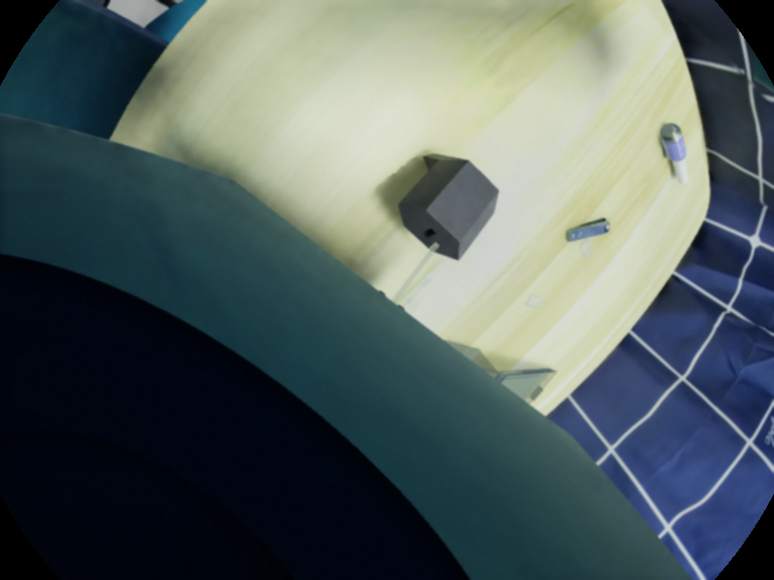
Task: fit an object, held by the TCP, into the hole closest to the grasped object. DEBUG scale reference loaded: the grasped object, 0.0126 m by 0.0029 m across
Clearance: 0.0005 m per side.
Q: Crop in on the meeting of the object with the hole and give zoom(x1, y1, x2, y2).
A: zoom(370, 210, 480, 320)
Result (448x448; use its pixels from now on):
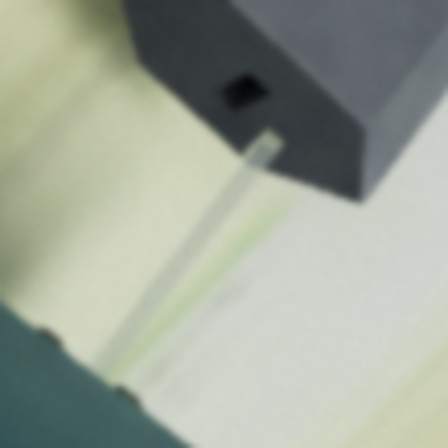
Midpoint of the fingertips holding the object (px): (34, 434)
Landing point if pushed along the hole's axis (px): (282, 126)
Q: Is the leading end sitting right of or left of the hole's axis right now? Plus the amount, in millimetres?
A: 7 mm right
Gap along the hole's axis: 3 mm
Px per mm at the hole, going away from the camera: 2.8
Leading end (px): (270, 141)
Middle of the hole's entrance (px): (241, 92)
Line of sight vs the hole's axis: 69°
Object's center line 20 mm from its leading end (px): (177, 264)
